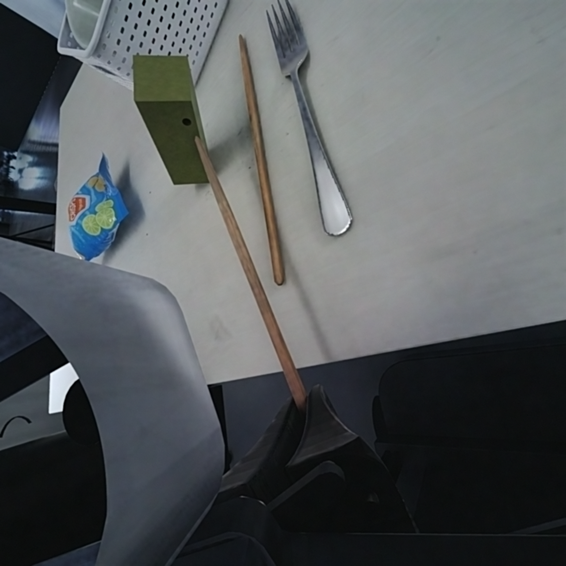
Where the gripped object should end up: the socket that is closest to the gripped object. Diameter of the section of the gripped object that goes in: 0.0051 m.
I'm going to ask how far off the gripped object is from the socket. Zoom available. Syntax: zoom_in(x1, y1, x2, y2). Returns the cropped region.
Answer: zoom_in(150, 90, 250, 190)
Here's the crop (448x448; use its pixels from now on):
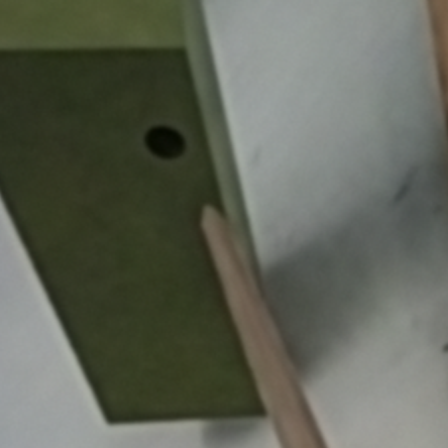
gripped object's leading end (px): (208,209)
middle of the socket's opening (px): (165,142)
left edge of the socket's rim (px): (144,140)
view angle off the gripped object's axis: 39°
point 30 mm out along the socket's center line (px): (178,304)
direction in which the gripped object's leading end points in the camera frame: [-0.38, -0.87, 0.31]
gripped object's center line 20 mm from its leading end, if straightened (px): (217,315)
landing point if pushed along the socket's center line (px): (204,163)

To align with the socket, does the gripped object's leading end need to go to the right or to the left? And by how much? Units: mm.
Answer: left, 5.6 mm

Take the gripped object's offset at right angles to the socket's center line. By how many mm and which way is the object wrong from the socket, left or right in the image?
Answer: 5.6 mm right

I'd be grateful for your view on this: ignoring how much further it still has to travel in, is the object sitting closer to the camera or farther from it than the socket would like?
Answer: farther

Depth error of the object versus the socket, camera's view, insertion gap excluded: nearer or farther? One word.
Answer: farther

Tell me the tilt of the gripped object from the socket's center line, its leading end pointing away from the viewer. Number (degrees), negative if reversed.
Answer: 9

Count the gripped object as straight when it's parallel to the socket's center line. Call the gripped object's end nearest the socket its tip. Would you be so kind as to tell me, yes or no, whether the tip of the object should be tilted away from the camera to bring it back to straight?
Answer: No
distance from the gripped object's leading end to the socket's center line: 6.5 mm
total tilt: 15°
